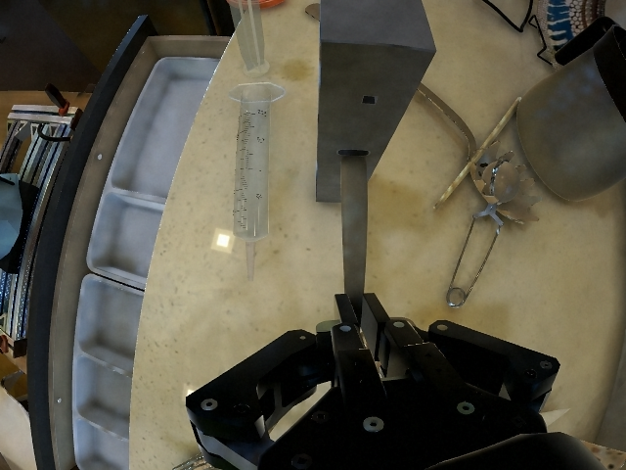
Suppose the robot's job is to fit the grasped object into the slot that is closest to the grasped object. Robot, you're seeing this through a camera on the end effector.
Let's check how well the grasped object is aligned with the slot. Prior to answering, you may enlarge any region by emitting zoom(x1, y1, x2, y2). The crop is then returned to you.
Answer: zoom(270, 130, 400, 260)
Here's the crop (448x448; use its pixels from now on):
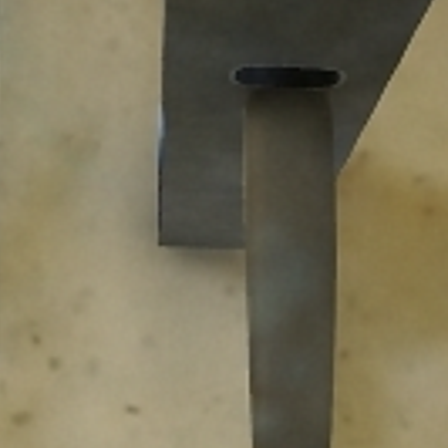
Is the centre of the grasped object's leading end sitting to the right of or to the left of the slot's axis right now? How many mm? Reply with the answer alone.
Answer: left, 0.1 mm
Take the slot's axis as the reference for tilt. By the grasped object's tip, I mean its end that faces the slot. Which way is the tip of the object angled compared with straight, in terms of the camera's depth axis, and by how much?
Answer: Toward the camera, 9.4°
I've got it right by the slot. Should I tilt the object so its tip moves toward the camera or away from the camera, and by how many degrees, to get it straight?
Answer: Tip away from the camera, 9.4°
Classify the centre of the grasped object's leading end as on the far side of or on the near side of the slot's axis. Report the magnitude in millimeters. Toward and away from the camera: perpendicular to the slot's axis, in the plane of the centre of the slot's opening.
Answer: far side, 4.0 mm
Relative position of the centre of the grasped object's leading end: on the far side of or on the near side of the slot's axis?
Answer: far side
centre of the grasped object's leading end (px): (287, 88)
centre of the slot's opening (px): (287, 77)
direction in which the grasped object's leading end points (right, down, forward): [0.00, -1.00, -0.01]
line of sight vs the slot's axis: 65.7°
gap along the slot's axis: 0.2 mm
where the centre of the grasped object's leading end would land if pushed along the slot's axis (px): (287, 87)
